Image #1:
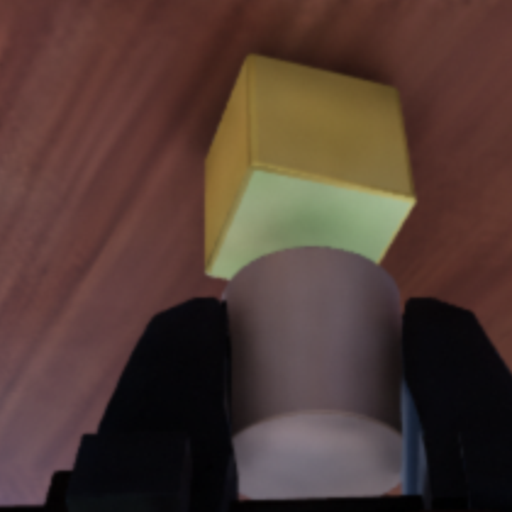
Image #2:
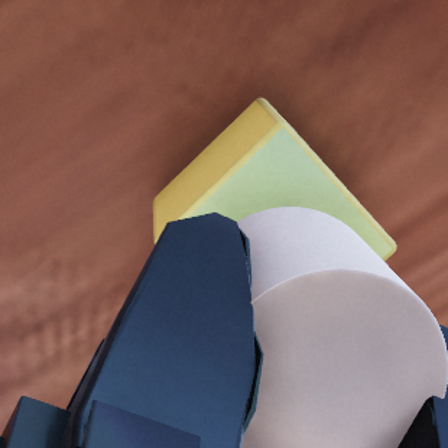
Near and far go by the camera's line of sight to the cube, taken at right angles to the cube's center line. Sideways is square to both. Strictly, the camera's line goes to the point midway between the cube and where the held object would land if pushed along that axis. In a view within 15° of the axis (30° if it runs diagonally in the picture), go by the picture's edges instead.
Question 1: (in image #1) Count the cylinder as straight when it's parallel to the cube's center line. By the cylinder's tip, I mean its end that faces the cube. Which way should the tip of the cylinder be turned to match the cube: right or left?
Left

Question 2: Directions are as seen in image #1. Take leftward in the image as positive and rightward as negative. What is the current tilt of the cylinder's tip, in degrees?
-2°

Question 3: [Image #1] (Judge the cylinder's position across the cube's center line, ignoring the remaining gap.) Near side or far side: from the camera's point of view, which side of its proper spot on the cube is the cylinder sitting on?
Near side

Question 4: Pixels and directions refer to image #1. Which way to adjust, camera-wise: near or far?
Far.
